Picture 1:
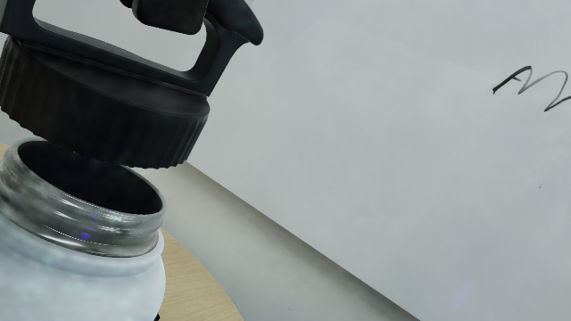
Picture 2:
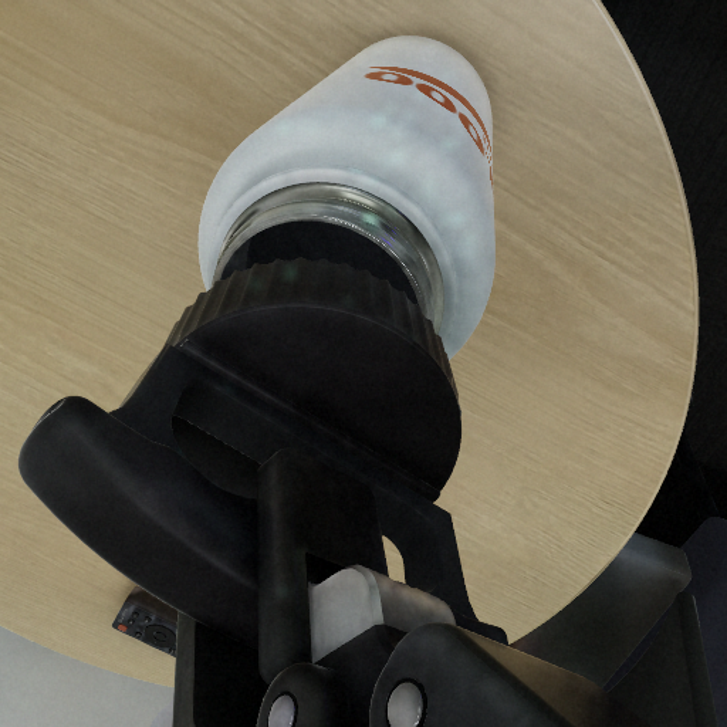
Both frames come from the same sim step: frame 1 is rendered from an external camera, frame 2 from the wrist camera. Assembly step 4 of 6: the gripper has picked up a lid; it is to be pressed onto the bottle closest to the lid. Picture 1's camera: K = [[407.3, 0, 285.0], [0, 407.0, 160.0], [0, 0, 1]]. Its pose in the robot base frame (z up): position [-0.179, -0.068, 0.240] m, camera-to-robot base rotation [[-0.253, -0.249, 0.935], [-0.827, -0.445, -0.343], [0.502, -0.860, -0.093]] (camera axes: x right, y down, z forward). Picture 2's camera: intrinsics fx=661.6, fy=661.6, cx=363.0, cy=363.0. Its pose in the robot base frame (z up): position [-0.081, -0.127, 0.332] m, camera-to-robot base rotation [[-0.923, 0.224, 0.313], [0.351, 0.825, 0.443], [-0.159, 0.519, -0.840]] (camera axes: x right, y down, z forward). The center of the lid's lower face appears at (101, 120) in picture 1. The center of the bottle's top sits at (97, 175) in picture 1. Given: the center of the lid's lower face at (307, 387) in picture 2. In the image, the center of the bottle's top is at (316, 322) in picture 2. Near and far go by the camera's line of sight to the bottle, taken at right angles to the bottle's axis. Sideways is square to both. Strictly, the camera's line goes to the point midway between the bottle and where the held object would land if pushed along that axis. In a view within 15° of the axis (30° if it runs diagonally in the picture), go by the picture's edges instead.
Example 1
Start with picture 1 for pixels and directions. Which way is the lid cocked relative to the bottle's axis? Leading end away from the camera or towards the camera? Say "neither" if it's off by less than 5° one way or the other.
away
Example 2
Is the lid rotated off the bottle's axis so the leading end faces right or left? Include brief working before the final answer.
Leading end at (101, 120)
30 mm back along its center line: (130, 45)
If it were straight, that would be at (140, 48)
The difference has a component of 9.4 px left
At about 3.1 px/mm, that's 9.4 / 3.1 = 3.0 mm
Its rear end leans asin(3.0 / 30) = 6° that way, so its leading end points right
Answer: right
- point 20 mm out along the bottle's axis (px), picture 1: (122, 128)
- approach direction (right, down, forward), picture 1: [-0.50, 0.86, 0.09]
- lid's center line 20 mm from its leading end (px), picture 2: (303, 442)
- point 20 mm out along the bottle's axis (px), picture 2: (297, 362)
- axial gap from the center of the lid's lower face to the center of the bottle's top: 19.1 mm
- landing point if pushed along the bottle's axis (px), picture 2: (324, 347)
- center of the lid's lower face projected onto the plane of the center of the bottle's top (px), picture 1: (78, 165)
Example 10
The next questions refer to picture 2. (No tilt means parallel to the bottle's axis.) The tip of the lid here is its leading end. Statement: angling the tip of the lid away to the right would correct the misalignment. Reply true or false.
true
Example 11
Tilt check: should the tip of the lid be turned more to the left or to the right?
right
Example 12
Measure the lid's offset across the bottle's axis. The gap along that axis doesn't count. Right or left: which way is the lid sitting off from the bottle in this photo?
right
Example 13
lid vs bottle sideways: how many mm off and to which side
4.4 mm, right
